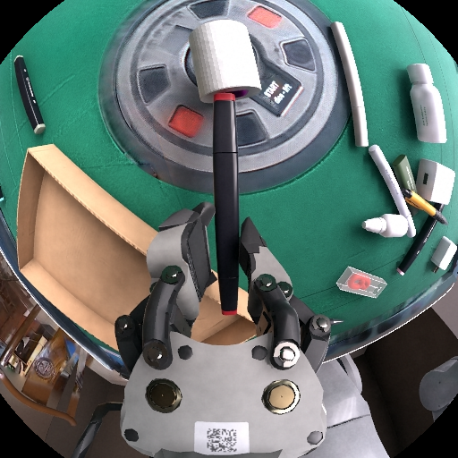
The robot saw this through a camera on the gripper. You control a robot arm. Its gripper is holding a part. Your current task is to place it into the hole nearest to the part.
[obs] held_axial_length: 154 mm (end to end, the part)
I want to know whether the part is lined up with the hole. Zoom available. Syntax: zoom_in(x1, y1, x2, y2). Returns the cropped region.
zoom_in(160, 70, 260, 170)
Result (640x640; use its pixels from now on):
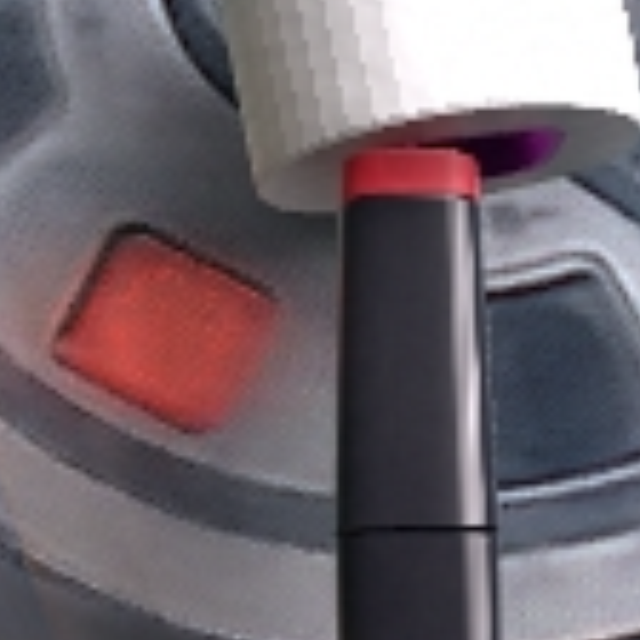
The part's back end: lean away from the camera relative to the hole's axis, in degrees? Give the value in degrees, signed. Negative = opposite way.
-6.8
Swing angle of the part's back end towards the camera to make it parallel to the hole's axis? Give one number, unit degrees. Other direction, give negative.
-6.8
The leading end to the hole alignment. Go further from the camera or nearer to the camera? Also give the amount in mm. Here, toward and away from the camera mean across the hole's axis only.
Unclear from this view: somewhere between 1 mm further and 12 mm further. I'd look again from closer, or from another side.
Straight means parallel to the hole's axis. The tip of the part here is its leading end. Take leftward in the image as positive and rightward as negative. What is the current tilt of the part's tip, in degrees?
-8.7°
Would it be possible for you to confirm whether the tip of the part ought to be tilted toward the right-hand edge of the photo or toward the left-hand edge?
It ought to be tilted toward the left-hand edge.
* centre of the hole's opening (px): (453, 162)
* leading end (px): (407, 165)
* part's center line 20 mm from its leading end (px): (411, 359)
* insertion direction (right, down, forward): [-0.18, -0.89, -0.42]
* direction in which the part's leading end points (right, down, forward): [-0.02, -0.95, -0.32]
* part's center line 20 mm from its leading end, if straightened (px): (445, 359)
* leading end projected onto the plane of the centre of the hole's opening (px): (405, 154)
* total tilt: 11.0°
